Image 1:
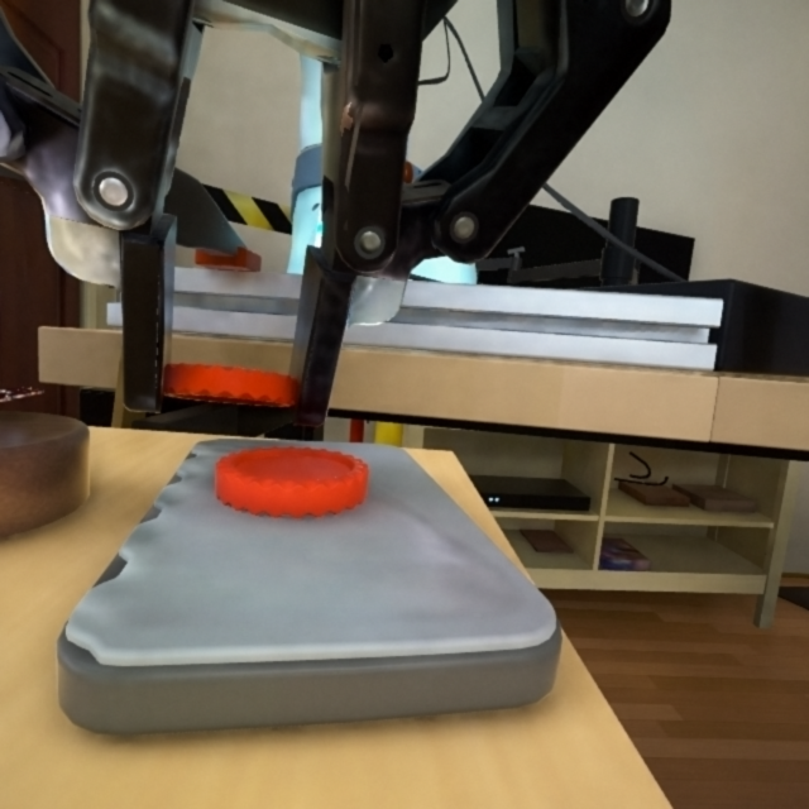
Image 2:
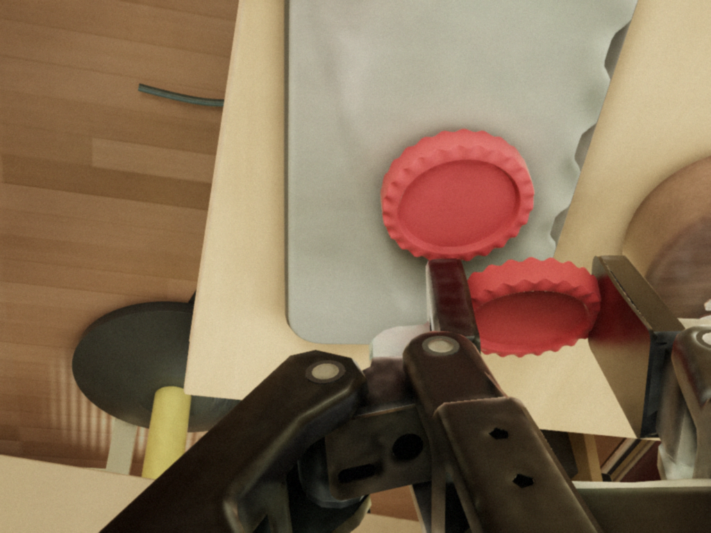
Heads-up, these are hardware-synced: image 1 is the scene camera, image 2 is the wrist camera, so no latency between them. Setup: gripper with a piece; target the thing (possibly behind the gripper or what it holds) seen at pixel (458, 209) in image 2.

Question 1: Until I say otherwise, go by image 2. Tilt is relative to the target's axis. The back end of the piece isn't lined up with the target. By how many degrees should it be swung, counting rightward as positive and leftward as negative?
+6°

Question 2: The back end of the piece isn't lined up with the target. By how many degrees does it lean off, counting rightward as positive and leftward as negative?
-6°

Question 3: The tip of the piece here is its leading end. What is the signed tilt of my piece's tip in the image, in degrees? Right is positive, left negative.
6°

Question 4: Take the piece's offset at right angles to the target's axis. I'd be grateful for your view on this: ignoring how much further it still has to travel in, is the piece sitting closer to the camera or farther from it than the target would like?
farther

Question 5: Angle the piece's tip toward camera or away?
away

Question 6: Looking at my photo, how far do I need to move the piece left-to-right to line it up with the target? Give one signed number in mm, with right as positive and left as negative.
-8.7 mm

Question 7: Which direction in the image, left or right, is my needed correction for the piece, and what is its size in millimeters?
Left, 8.7 mm
